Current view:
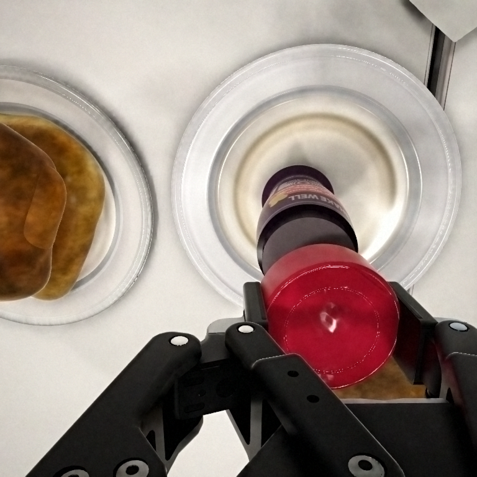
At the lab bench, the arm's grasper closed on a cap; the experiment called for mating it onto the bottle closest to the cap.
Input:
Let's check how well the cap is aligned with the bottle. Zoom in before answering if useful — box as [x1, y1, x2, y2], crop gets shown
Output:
[180, 160, 450, 430]
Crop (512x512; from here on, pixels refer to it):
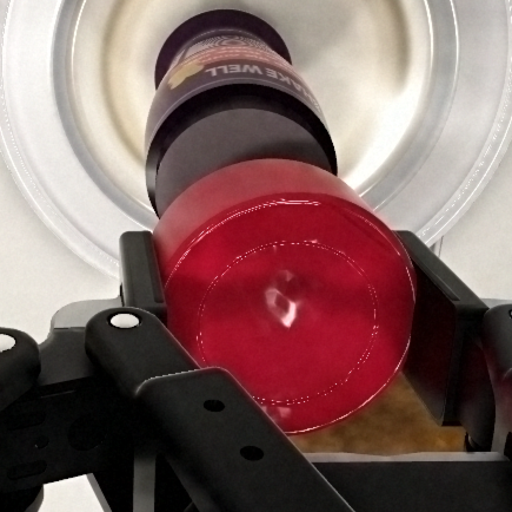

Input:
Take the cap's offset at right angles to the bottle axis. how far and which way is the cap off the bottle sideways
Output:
1.0 mm right

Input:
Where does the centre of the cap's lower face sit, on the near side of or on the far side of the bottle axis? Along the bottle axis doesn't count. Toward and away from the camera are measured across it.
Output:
Far side

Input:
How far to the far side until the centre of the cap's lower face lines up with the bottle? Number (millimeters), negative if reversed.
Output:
-5.0

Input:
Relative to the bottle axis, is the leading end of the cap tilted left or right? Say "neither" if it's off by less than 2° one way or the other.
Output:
Left

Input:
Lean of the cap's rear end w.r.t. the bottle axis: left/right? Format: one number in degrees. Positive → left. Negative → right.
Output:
-7
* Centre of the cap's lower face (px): (263, 273)
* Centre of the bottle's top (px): (243, 193)
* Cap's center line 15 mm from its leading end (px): (280, 309)
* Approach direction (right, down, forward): [0.08, -0.34, 0.94]
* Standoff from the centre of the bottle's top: 30.3 mm
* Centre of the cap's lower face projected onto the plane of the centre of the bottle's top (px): (251, 211)
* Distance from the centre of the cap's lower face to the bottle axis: 5.1 mm
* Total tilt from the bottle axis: 7°
